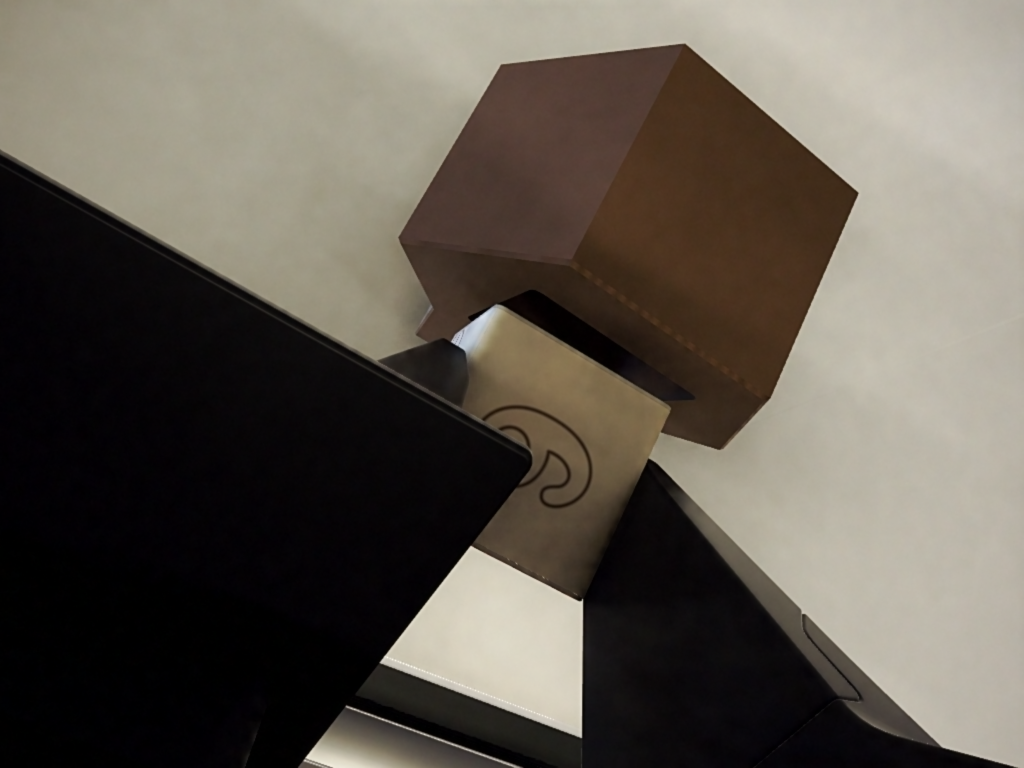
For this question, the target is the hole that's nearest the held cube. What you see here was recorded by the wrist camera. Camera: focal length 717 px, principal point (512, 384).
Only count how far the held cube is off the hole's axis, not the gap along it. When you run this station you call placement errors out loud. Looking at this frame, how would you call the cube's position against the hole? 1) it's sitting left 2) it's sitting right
1
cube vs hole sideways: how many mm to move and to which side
1.8 mm, right
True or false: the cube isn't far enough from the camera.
True
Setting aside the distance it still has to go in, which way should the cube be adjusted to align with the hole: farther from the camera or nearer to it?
Farther
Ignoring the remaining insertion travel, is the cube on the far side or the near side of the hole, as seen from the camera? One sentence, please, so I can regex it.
It is on the near side.
